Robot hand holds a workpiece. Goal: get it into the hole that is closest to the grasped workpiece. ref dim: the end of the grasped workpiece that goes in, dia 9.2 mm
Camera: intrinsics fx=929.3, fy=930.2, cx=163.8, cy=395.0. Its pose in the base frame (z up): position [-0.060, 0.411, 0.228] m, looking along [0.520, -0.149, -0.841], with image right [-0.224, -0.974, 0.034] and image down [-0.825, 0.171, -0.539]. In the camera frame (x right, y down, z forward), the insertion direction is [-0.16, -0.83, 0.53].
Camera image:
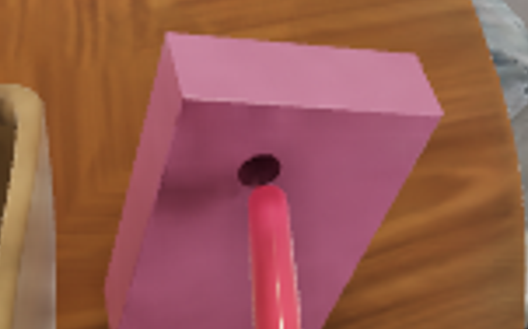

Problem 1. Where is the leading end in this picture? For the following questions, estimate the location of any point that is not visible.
(266, 193)
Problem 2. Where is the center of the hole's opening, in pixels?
(259, 171)
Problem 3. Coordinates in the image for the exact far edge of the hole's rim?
(263, 186)
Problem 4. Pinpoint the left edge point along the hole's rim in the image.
(237, 178)
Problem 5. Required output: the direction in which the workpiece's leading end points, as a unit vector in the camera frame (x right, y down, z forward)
[0.00, -0.85, 0.52]
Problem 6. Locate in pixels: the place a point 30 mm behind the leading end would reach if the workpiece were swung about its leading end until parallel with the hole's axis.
(297, 295)
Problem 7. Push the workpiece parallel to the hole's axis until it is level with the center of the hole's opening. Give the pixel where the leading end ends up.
(259, 171)
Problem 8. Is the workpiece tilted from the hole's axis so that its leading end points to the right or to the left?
right
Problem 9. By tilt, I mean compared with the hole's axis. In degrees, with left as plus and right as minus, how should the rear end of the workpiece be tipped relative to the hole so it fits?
-9°
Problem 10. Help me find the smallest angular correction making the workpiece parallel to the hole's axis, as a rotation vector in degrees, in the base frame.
[0, 1, 9]
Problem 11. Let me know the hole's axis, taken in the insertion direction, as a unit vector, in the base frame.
[1.00, -0.07, 0.00]
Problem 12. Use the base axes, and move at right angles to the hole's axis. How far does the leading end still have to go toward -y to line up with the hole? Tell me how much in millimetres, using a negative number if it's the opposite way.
0
